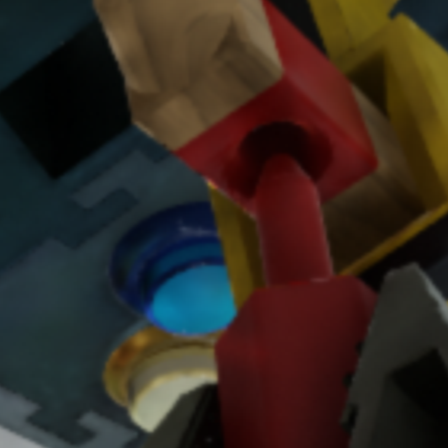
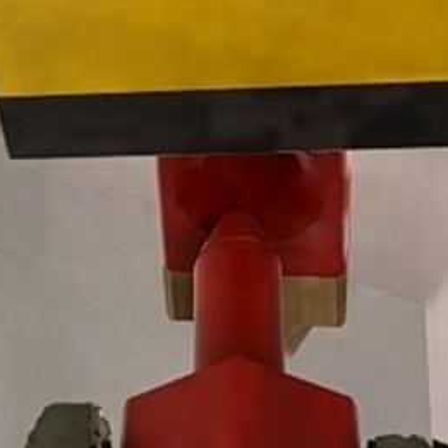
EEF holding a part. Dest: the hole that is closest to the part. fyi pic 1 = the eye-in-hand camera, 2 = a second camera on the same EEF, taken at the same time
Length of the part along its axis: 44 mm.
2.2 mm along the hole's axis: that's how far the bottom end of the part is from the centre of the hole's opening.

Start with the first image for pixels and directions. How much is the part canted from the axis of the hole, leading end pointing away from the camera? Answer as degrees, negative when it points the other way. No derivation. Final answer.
-1

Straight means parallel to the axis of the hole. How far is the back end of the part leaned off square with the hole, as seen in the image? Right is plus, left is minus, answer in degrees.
-5°

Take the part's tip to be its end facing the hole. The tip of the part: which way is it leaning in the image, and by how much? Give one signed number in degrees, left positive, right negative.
-5°

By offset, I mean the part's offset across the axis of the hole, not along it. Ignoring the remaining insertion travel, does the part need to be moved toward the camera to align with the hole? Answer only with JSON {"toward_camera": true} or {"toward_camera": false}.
{"toward_camera": false}

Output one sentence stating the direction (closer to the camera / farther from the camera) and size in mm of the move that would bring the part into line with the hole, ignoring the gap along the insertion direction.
Move it 2 mm farther from the camera.

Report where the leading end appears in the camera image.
(279, 162)

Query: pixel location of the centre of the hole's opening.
(278, 161)

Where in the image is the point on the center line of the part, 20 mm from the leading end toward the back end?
(304, 310)

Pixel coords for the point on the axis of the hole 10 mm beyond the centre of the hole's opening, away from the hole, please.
(297, 226)

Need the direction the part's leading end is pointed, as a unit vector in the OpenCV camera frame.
[-0.14, -0.65, 0.74]

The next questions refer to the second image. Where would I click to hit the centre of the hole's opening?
(250, 189)

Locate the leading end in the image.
(237, 223)

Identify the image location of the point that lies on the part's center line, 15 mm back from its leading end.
(239, 361)

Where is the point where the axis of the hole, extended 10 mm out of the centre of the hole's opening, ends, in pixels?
(241, 275)

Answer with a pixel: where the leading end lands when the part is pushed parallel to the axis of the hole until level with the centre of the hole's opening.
(239, 205)

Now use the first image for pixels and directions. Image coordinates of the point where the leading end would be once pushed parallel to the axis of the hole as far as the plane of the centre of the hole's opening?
(275, 148)
